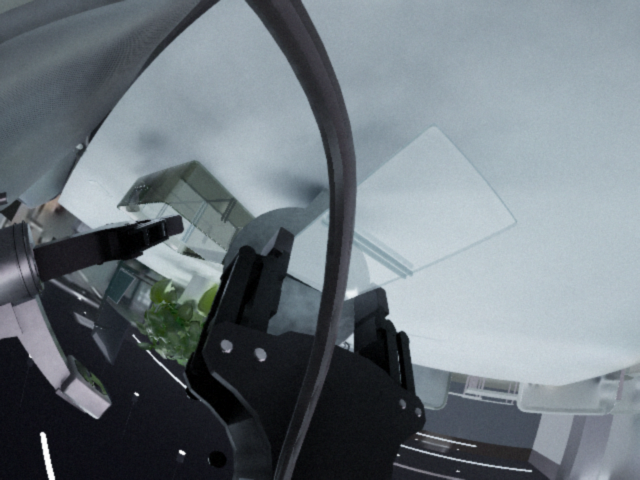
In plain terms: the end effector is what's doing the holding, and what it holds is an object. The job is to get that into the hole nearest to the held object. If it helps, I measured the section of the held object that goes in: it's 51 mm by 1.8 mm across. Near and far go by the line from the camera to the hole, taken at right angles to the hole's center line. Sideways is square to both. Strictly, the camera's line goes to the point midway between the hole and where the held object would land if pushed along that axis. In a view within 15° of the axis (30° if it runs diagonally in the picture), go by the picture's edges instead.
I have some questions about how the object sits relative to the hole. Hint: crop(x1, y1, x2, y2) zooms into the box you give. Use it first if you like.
crop(250, 70, 600, 420)
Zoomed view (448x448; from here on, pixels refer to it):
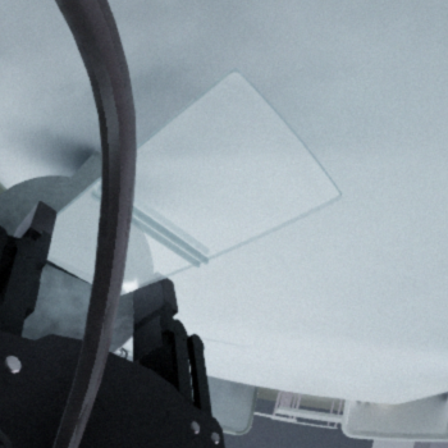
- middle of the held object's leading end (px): [71, 271]
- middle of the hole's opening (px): [66, 268]
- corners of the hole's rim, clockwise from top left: [15, 239], [117, 286], [114, 295], [11, 247]
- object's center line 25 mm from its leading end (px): [103, 254]
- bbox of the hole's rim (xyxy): [11, 239, 117, 295]
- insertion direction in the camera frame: [-0.33, 0.29, 0.90]
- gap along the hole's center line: 5.1 mm
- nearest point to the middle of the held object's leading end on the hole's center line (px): [69, 266]
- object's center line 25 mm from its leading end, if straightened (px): [90, 261]
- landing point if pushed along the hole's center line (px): [68, 273]
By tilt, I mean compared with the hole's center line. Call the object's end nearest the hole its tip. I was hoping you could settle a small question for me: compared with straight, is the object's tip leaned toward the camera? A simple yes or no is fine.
Yes
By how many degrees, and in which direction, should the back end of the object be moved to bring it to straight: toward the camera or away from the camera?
16°, toward the camera
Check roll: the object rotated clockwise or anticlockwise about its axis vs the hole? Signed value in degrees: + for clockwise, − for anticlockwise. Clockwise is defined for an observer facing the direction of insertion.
1
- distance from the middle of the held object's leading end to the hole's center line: 2.5 mm
